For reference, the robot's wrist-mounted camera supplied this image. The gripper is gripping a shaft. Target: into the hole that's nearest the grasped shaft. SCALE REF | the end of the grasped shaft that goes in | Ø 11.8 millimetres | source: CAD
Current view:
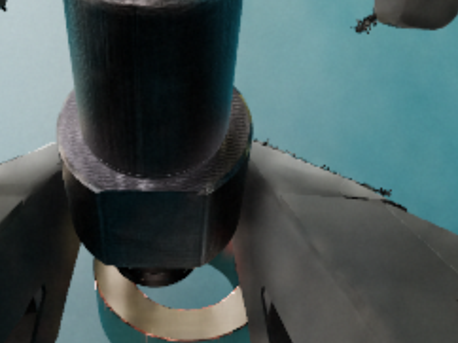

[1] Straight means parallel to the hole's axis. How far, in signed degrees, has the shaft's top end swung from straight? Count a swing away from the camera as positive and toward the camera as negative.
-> -7.1°
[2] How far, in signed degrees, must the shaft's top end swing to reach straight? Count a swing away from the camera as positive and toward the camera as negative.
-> +7.1°
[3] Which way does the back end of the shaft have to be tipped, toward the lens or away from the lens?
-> Away from the lens
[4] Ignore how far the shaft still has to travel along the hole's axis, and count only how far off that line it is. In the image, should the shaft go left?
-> No
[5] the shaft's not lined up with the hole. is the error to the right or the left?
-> to the left
